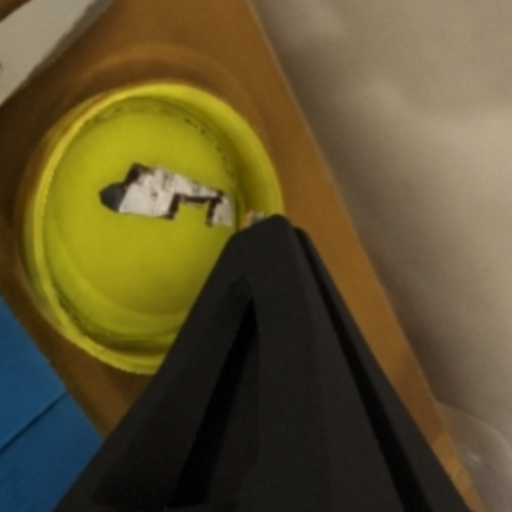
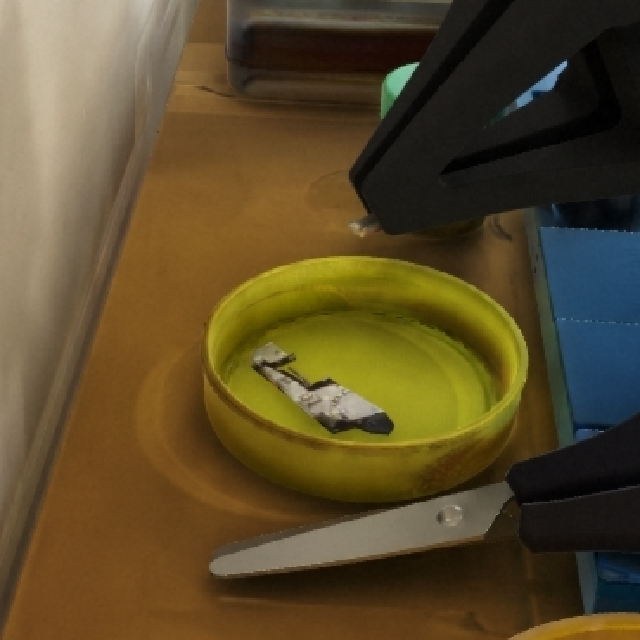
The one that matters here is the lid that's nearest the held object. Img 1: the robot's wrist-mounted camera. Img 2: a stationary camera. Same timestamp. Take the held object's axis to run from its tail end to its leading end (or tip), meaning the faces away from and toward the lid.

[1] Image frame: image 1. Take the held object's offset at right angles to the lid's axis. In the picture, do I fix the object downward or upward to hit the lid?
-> Fix it downward in the picture.
